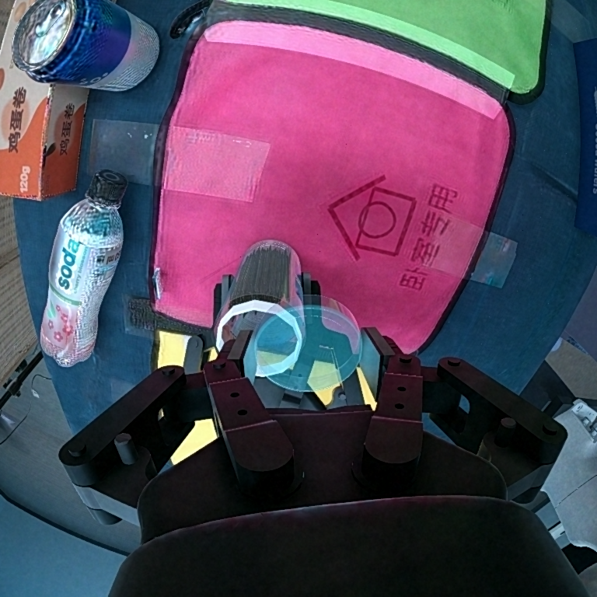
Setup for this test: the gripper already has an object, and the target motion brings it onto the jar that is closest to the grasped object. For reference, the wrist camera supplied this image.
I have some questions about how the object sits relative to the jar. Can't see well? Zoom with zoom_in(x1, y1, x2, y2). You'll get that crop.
zoom_in(140, 180, 440, 480)
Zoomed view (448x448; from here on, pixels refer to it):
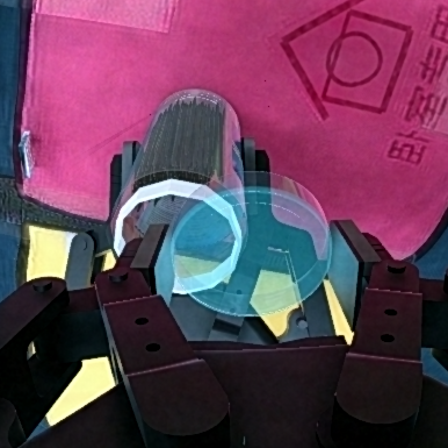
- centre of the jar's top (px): (176, 246)
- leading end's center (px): (250, 239)
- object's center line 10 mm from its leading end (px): (251, 256)
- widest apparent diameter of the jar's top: 127 px
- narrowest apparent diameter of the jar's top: 101 px
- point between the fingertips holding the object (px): (251, 253)
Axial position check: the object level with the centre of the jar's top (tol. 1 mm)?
no
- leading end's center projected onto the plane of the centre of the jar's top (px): (249, 229)
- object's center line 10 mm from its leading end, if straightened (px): (251, 256)
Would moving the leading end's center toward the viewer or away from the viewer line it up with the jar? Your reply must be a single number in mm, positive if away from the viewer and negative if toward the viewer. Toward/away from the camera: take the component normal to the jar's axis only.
9.6
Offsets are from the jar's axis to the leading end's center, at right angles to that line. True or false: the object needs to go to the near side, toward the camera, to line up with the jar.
False
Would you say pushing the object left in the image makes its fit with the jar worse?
No
